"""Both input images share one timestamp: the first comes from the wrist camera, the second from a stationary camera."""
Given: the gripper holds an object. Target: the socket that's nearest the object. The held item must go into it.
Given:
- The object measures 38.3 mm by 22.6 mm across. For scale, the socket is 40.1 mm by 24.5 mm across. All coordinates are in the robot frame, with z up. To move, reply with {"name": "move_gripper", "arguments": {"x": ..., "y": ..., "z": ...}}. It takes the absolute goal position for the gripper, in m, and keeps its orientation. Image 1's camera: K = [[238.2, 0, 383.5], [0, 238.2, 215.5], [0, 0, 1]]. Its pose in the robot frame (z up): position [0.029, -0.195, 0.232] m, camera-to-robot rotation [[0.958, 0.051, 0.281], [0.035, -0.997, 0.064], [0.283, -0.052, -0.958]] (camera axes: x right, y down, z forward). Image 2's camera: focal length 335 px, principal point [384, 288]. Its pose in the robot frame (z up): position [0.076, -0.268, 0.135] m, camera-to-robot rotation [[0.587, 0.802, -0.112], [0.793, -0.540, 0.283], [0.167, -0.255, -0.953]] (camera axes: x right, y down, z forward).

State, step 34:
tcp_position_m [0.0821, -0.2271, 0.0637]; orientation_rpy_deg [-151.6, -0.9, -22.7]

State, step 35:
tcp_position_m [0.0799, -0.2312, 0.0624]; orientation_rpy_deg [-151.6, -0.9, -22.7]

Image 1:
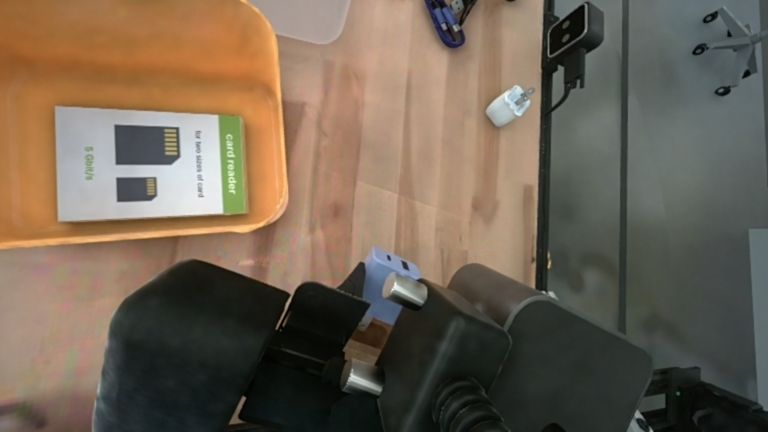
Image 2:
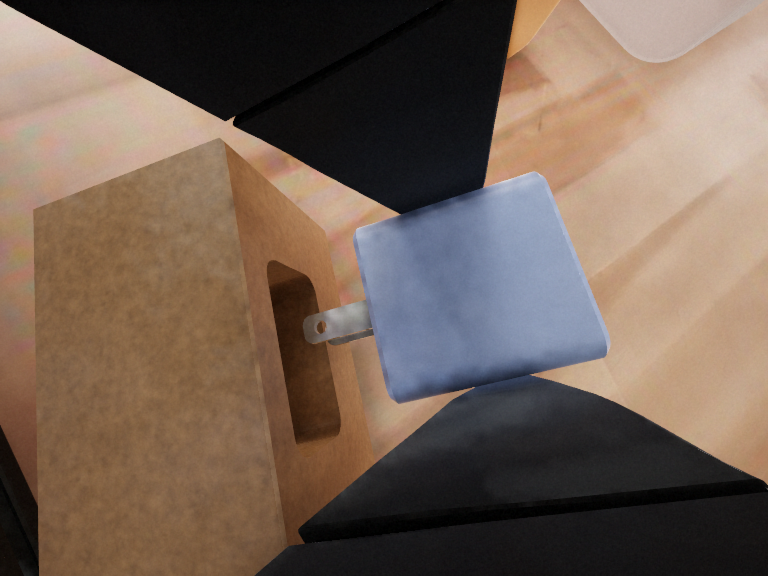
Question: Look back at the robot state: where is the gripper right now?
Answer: [0.0799, -0.2312, 0.0624]
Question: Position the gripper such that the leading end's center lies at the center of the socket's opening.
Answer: {"name": "move_gripper", "arguments": {"x": 0.0825, "y": -0.2353, "z": 0.0662}}
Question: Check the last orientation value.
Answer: [-151.6, -0.9, -22.7]
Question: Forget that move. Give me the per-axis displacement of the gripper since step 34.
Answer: [-0.0022, -0.0041, -0.0013]
